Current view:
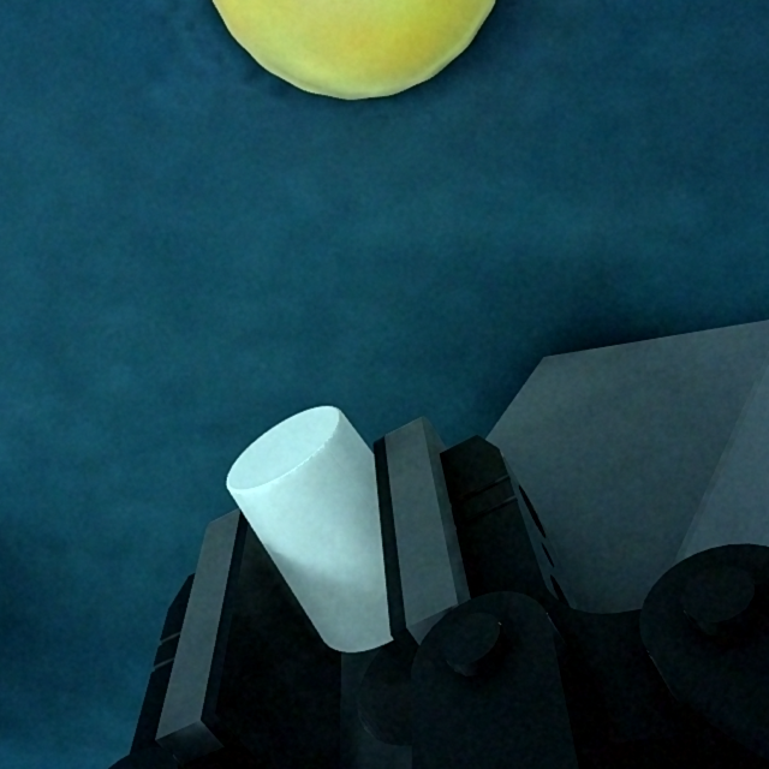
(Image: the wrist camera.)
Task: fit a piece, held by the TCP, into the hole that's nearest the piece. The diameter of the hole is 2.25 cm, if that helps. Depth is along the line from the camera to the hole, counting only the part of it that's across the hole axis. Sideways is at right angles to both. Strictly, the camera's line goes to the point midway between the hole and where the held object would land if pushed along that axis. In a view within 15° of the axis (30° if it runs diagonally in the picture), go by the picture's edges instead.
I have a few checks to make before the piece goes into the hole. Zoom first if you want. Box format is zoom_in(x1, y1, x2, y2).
zoom_in(150, 309, 610, 769)
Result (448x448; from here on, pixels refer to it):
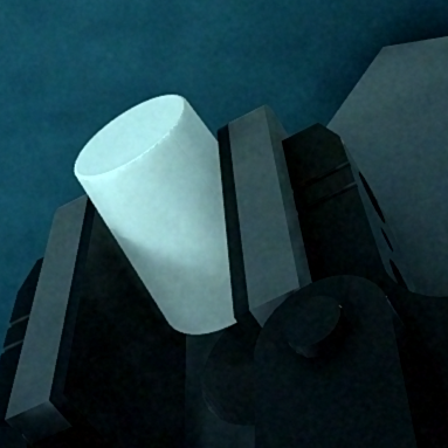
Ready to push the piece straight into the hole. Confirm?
Not yet. Shift the piece 5.7 mm to the near side. Then push it straight in.
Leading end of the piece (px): [229, 279]
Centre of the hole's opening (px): [278, 349]
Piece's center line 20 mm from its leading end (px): [148, 161]
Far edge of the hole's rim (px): [249, 307]
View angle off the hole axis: 53°
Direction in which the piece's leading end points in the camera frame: [0.49, 0.79, 0.35]
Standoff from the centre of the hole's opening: 9.1 mm
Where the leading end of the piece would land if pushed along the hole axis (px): [262, 327]
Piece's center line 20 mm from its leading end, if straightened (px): [149, 161]
